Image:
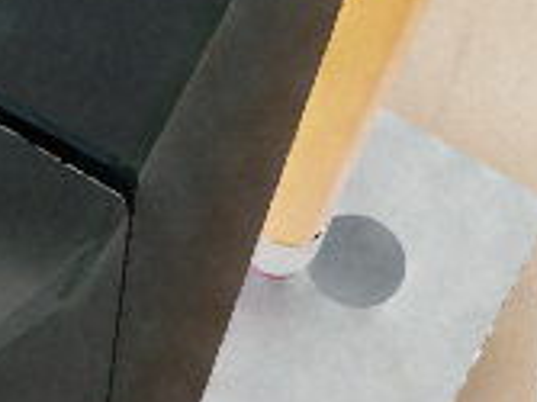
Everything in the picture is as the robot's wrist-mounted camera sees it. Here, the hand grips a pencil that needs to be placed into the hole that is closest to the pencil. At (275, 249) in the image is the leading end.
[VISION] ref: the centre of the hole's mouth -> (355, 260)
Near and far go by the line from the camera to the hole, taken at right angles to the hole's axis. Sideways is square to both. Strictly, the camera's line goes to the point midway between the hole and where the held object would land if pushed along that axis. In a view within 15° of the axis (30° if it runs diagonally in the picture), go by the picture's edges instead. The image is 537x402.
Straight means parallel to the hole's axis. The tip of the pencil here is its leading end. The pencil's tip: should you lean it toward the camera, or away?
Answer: toward

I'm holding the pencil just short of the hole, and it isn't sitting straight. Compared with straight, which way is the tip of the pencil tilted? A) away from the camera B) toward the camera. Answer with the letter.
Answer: A

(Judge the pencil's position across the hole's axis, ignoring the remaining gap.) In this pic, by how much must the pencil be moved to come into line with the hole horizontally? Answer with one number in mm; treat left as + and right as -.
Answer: -8.1 mm

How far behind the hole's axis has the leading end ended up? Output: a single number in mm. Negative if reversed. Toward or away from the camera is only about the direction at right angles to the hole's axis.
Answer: -4.6

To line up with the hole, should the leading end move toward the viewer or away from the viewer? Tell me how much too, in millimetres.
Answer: 4.6 mm away

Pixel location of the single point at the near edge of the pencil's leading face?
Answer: (262, 278)

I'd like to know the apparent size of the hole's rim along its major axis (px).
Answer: 104

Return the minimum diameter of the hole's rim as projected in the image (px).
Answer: 91

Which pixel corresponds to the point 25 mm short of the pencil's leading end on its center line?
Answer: (297, 189)

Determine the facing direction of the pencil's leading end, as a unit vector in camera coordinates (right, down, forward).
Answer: [-0.11, 0.31, 0.94]

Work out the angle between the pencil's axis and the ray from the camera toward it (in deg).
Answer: 13.3

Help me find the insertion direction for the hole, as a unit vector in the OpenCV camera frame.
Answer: [-0.21, 0.52, 0.83]

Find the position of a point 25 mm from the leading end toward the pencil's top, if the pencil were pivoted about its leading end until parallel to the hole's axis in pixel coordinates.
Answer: (323, 130)

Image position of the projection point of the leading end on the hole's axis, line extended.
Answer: (362, 246)

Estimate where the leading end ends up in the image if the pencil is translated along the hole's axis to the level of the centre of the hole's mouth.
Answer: (269, 263)
